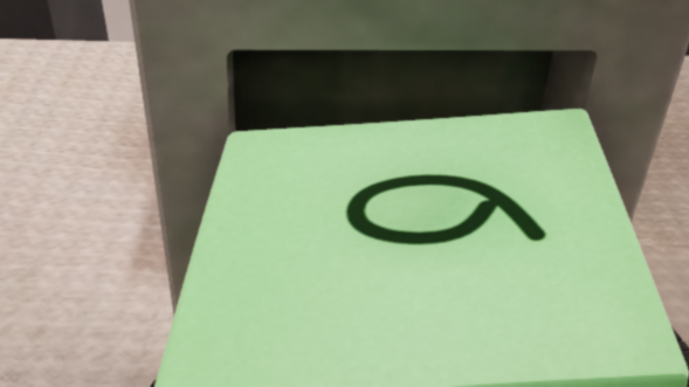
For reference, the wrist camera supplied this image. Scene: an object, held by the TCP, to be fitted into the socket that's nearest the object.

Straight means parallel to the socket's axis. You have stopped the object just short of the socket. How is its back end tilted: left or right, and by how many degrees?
Left, 6°

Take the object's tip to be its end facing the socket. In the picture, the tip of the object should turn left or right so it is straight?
left

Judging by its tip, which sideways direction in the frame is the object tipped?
Right

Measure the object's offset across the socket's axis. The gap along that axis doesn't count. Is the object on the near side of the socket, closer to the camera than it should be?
No

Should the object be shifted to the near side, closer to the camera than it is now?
Yes

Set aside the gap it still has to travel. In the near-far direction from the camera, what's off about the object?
It's too far from the camera.

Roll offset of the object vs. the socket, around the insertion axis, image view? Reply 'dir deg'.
ccw 7

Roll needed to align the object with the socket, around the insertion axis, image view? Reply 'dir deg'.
cw 7

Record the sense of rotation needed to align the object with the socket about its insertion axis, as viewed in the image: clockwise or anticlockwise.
clockwise

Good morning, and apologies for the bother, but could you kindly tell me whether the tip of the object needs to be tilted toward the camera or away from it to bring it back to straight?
Toward
